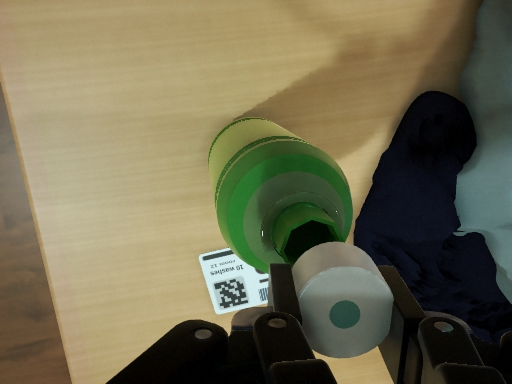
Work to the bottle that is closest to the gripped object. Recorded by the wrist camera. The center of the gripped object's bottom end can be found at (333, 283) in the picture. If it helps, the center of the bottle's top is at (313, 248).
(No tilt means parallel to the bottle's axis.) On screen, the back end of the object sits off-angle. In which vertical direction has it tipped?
Down

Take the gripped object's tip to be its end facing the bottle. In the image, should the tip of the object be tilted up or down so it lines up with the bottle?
down

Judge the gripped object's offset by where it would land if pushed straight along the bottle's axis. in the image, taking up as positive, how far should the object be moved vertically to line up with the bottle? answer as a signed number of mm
+4.9 mm

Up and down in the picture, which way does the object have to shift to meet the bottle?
Up

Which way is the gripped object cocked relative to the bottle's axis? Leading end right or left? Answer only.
Right

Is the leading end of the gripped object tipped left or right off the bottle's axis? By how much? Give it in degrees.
Right, 6.1°
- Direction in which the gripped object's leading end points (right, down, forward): [-0.02, -0.26, 0.96]
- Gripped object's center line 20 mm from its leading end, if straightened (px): (351, 310)
